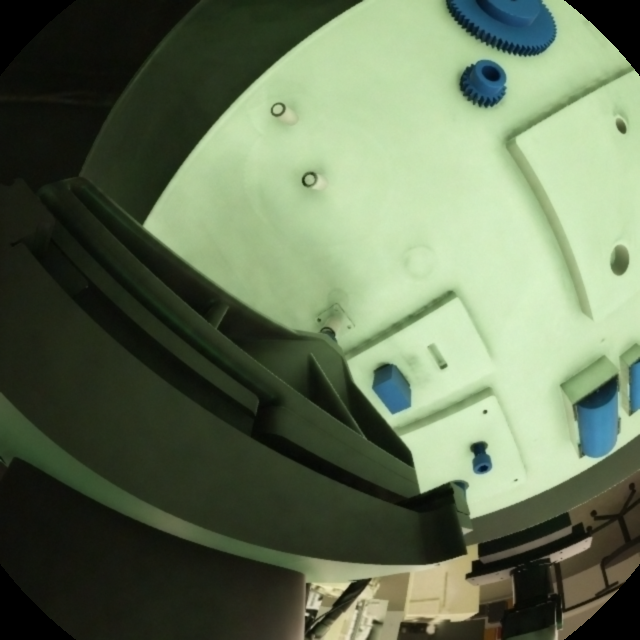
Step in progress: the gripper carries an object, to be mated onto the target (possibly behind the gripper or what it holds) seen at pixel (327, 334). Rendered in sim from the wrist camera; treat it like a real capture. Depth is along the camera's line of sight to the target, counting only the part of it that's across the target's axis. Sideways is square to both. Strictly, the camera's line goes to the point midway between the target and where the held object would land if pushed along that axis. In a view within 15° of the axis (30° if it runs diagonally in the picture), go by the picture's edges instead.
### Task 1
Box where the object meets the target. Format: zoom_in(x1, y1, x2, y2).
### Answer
zoom_in(280, 300, 380, 400)
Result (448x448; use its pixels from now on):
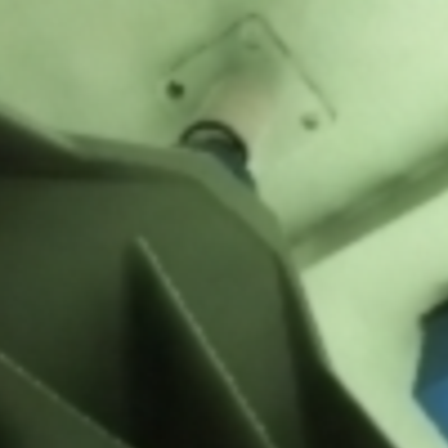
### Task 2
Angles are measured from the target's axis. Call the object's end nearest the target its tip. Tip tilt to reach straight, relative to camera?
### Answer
7° toward the camera.
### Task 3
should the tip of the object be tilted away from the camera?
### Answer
no
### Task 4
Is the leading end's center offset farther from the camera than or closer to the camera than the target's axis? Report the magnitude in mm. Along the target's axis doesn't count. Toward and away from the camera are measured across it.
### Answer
Farther, 4.1 mm
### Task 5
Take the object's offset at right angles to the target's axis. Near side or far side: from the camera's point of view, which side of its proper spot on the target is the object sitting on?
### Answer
Far side
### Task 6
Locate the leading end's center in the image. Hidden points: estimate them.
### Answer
(199, 198)
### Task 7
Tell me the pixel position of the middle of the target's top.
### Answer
(212, 156)
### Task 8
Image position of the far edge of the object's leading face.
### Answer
(170, 246)
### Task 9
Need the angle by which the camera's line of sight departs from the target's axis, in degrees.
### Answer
30°
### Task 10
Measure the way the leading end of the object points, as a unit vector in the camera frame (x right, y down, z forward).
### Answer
[0.24, -0.28, 0.93]
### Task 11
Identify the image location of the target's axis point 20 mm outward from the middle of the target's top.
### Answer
(161, 240)
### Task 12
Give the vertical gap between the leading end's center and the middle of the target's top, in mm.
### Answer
2.7 mm
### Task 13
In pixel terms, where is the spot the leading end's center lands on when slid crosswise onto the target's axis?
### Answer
(206, 166)
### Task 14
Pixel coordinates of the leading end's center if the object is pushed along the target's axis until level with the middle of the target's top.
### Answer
(205, 187)
